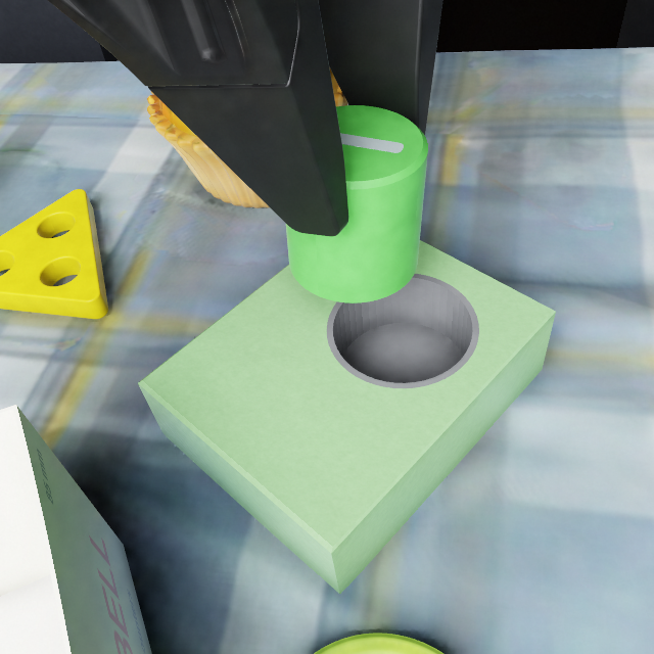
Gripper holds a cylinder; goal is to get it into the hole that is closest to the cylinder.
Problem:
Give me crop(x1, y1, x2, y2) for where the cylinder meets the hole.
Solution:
crop(170, 40, 540, 410)
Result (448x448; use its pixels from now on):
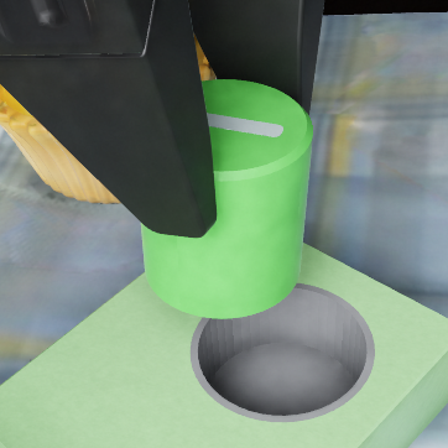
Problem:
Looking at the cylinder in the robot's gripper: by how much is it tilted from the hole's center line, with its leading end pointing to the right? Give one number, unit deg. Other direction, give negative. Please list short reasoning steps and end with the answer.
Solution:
Leading end at (222, 267)
30 mm back along its center line: (222, 122)
If it were straight, that would be at (210, 127)
The difference has a component of 12.4 px to the right
At about 6.48 px/mm, that's 12.4 / 6.48 = 1.9 mm
Its back end leans asin(1.9 / 30) = 4° that way, so its leading end points to the left
Answer: -4
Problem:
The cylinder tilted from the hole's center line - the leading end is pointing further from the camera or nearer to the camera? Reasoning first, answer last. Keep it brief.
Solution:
Leading end at (222, 267)
30 mm back along its center line: (222, 122)
If it were straight, that would be at (210, 127)
The difference has a component of 5.2 px further from the camera
At about 3.81 px/mm, that's 5.2 / 3.81 = 1.4 mm
Its back end leans asin(1.4 / 30) = 3° that way, so its leading end points nearer to the camera
Answer: Nearer
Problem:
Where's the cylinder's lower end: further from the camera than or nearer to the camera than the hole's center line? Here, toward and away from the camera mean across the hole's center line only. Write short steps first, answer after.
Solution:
Leading end at (222, 267), hole at (281, 347)
Gap along the axis ≈ 16.0 mm
Pushed straight in, it lands at (227, 326)
Its miss has a component of 23.3 px further from the camera
Scale that way ≈ 3.91 px/mm
Offset = 23.3 / 3.91 = 6.0 mm
Answer: Further
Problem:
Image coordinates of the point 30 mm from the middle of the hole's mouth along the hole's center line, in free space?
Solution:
(279, 228)
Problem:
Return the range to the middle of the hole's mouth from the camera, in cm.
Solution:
16.0 cm
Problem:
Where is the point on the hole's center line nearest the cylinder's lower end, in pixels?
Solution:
(280, 288)
